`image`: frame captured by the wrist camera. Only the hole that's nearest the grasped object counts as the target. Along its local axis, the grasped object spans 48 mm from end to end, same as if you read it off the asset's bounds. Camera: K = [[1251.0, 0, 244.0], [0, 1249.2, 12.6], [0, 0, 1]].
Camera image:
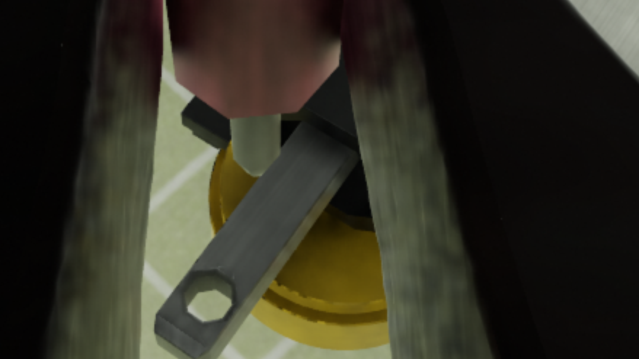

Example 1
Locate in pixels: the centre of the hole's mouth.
(208, 296)
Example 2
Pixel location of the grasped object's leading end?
(256, 168)
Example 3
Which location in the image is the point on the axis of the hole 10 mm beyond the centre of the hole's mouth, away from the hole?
(205, 268)
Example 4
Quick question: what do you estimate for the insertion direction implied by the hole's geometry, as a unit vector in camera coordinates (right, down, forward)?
[0.02, 0.55, 0.83]
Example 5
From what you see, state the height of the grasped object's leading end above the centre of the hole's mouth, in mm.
37.7 mm
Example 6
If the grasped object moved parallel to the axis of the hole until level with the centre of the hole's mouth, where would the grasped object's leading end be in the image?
(258, 292)
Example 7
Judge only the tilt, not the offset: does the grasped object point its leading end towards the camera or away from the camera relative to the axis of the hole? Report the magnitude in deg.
Away, 1°
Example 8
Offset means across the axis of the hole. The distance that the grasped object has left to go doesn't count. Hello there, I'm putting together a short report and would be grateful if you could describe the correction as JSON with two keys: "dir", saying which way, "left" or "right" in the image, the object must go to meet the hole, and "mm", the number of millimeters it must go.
{"dir": "left", "mm": 6.8}
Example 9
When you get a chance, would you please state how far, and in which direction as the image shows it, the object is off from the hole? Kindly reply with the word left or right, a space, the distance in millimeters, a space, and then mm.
right 6.8 mm
